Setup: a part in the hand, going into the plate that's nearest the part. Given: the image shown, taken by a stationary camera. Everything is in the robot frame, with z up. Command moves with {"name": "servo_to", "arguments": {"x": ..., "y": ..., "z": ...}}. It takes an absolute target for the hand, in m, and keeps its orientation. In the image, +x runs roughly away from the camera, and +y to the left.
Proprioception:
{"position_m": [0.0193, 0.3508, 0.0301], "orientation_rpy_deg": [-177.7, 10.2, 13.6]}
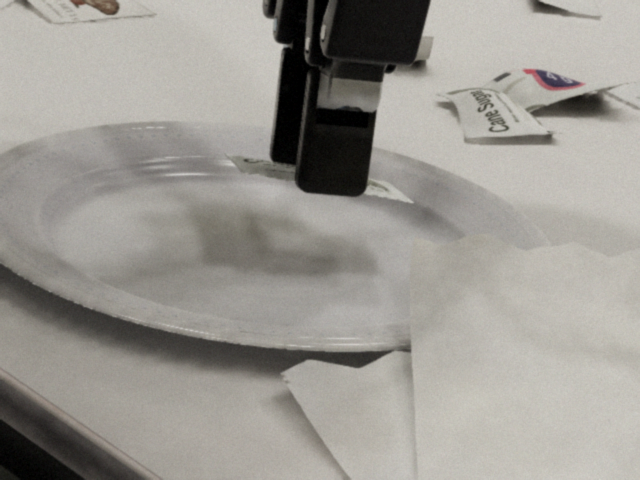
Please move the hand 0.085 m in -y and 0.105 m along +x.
{"name": "servo_to", "arguments": {"x": 0.1243, "y": 0.2658, "z": 0.0301}}
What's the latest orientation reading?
[-177.7, 10.2, 13.6]
